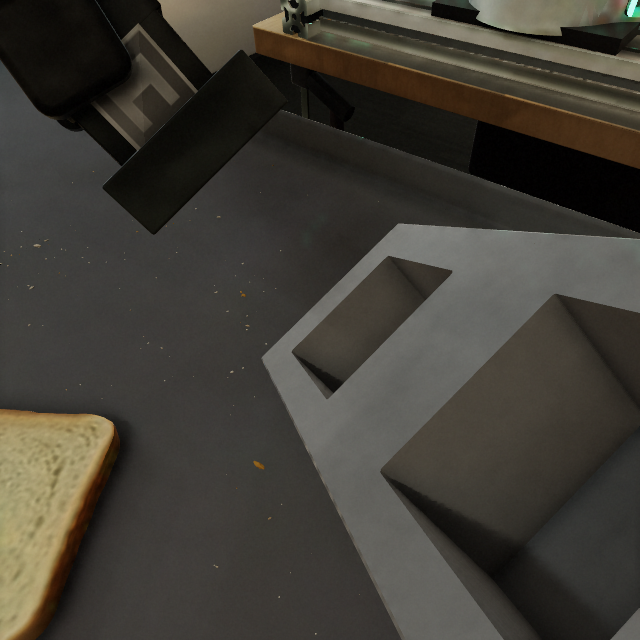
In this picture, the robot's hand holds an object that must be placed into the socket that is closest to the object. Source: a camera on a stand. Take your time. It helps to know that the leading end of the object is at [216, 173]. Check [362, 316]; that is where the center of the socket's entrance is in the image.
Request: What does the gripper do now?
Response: Shift the object 2 mm right and 2 mm to the near side. Then push it straight in.
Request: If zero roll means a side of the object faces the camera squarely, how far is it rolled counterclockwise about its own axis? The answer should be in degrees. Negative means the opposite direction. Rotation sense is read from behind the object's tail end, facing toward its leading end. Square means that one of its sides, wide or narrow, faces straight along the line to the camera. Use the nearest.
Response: +5
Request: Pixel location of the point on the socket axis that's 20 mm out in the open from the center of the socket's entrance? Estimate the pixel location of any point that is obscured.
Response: [315, 266]
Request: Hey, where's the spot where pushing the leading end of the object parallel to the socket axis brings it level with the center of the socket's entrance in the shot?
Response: [354, 321]
